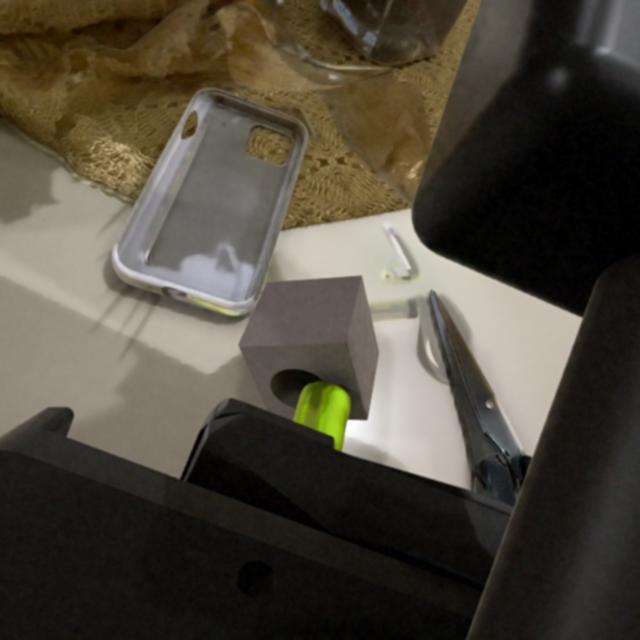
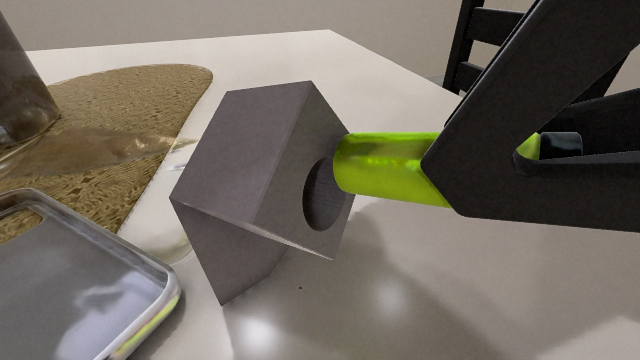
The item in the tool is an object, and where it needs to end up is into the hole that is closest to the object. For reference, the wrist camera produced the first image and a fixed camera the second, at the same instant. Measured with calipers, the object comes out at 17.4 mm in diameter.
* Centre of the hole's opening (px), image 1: (299, 390)
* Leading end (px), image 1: (326, 396)
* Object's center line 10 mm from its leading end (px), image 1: (320, 419)
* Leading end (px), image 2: (347, 162)
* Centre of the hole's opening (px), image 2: (326, 194)
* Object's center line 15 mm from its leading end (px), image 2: (397, 166)
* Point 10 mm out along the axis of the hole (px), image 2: (357, 199)
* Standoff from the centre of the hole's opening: 3.2 mm
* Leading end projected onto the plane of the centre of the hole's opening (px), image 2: (338, 161)
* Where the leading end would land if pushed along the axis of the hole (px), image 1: (328, 389)
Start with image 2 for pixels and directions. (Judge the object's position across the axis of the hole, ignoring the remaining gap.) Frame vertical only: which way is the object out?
Toward the top
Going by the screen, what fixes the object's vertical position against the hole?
Bring it lower
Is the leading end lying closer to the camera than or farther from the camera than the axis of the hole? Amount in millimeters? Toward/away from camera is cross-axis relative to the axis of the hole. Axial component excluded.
3.8 mm farther
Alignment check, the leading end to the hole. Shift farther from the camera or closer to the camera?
Closer
